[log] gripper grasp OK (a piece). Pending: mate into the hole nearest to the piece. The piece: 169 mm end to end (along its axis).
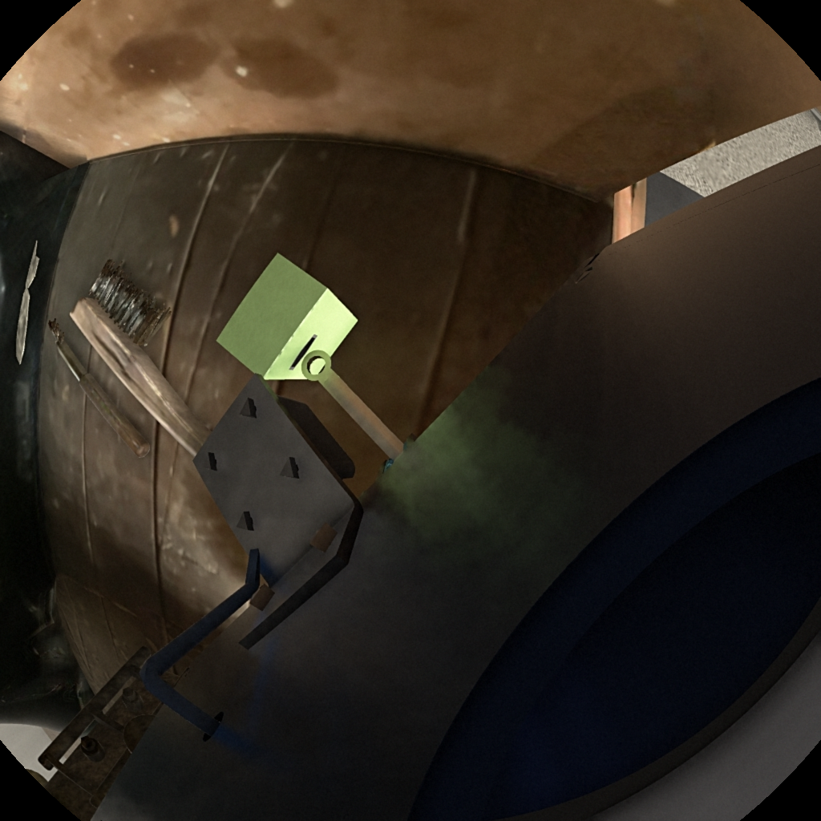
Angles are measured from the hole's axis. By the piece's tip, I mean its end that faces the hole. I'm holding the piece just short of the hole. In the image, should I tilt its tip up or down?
Down

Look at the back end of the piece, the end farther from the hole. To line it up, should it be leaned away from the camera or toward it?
Away

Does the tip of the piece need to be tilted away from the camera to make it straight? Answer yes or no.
no

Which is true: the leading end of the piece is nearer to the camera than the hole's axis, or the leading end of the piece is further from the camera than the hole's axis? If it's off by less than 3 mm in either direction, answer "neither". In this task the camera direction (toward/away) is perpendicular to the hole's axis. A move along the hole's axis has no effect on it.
neither
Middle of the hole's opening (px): (303, 352)
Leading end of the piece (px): (308, 356)
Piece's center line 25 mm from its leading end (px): (337, 387)
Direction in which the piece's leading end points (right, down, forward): [-0.69, -0.69, 0.21]
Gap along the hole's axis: 3.5 mm
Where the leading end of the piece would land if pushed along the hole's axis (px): (303, 352)
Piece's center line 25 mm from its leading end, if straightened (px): (344, 384)
